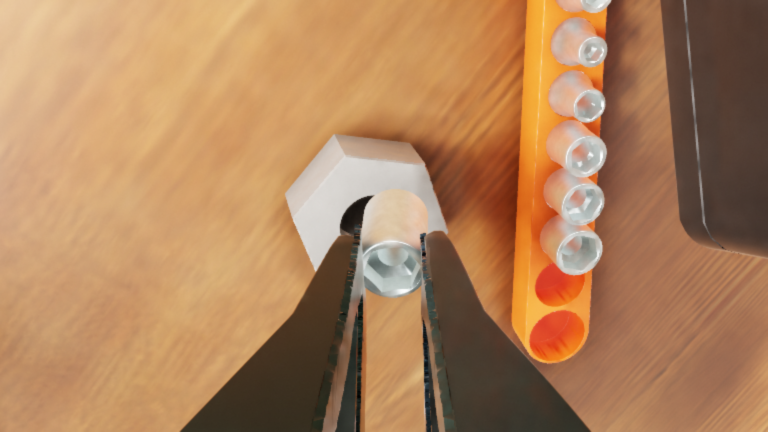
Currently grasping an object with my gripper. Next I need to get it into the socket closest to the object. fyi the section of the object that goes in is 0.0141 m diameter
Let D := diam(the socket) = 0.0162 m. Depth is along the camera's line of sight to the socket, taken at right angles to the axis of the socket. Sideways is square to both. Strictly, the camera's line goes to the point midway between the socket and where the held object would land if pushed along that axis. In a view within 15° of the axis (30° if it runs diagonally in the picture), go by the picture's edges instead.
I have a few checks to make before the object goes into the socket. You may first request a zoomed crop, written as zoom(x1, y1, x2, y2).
zoom(240, 50, 520, 330)
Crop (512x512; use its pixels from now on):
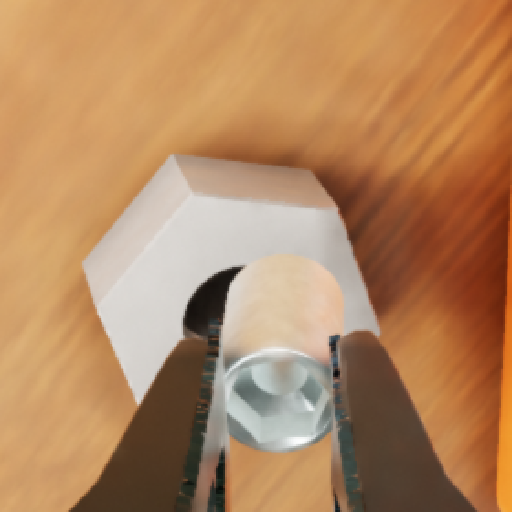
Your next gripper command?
Tilt the object's tail end 17° right, pivoting on its leading end. Move the object 5.8 mm left and 9.4 mm away from the camera. Then push it straight in.
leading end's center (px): [285, 302]
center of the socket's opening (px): [243, 322]
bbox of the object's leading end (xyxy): [226, 251, 343, 350]
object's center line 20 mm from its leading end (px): [280, 401]
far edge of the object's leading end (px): [308, 346]
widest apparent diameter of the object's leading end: 117 px
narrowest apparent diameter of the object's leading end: 98 px
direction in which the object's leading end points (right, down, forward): [0.04, -0.53, 0.84]
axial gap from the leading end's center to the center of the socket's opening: 19.1 mm
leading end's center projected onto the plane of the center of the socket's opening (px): [251, 243]
